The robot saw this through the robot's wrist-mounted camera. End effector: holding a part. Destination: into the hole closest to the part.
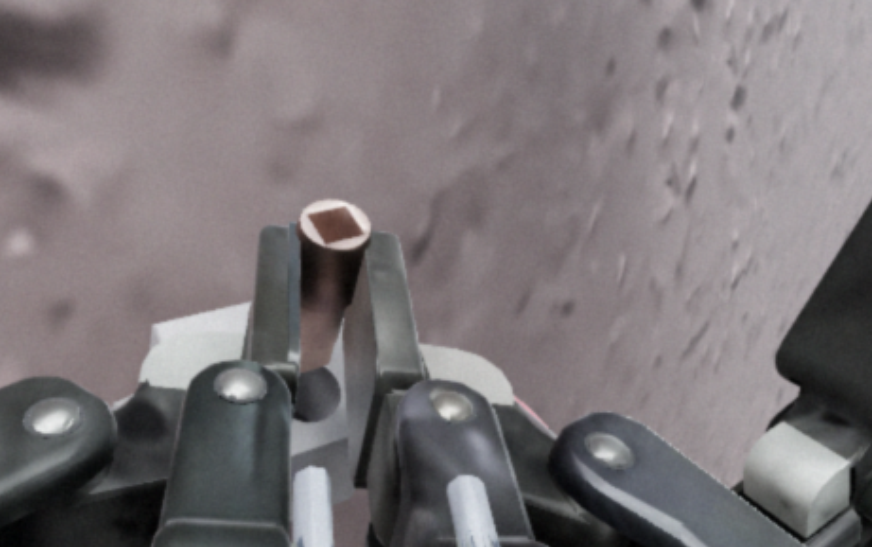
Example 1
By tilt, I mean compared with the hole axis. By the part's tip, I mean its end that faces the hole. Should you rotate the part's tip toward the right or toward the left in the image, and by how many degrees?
Toward the left, 6°

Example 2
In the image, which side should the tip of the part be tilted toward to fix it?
Left

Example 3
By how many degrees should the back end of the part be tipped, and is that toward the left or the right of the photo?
6°, toward the right.

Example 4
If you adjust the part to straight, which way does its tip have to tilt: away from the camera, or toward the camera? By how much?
Away from the camera, 3 degrees

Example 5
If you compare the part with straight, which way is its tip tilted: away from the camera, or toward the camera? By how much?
Toward the camera, 3 degrees

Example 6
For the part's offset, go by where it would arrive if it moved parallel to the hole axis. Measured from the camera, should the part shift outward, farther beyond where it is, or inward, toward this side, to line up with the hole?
Inward

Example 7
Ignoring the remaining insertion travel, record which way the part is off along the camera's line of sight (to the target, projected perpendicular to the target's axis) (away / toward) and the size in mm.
Away, 2.2 mm

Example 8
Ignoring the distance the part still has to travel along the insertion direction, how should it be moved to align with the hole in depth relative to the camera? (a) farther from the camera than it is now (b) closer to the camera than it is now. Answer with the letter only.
b

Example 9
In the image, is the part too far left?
Yes
